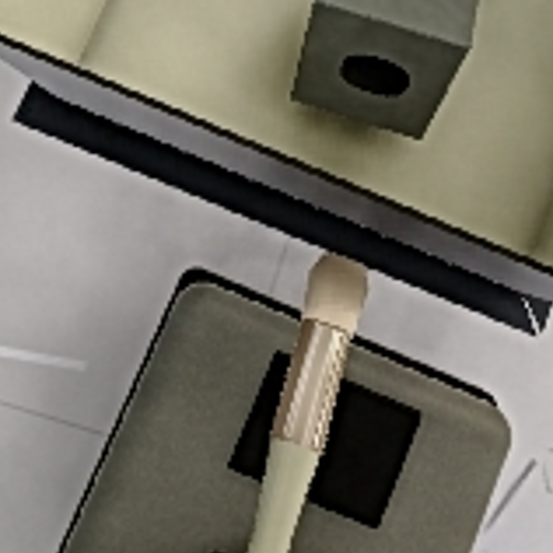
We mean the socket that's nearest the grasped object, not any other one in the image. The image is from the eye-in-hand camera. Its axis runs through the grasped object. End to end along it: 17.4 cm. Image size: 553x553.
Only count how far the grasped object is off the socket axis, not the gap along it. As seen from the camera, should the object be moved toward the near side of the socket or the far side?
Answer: near
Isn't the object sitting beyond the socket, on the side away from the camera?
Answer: Yes
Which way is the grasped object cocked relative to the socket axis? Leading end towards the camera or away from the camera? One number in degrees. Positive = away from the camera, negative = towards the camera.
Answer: +1.7
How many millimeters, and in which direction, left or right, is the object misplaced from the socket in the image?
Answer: 5.4 mm, right
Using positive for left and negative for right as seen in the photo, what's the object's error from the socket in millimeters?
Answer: -5.4 mm
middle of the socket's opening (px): [374, 76]
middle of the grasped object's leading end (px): [343, 262]
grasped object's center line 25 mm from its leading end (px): [321, 348]
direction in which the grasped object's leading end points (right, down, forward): [0.28, -0.74, 0.61]
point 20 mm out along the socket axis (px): [361, 122]
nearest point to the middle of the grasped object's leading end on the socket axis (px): [326, 245]
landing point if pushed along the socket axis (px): [387, 92]
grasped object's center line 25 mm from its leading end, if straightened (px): [321, 350]
